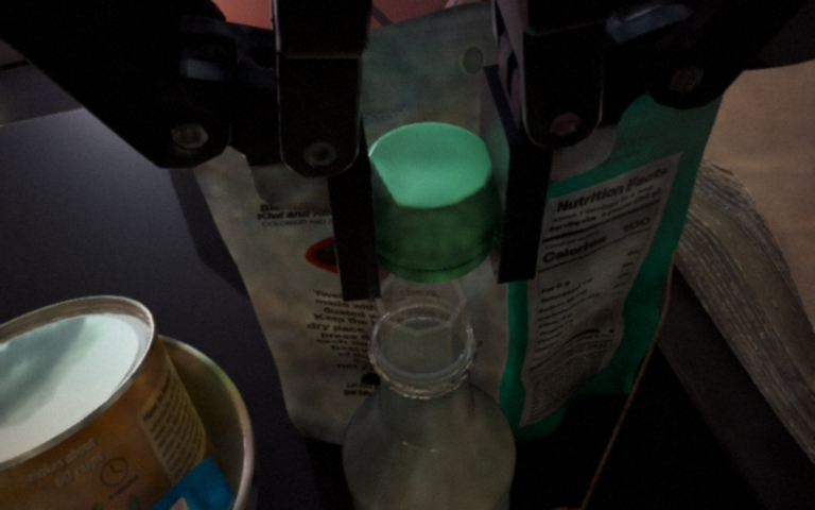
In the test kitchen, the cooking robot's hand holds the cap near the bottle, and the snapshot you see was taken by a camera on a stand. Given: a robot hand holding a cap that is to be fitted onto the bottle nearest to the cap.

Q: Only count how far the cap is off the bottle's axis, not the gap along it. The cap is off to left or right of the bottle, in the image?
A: Right

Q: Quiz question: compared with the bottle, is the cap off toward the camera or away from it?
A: Toward it

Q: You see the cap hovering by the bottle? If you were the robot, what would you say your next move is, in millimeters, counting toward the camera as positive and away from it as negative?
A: -7 mm

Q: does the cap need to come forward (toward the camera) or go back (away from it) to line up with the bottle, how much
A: back, 7 mm
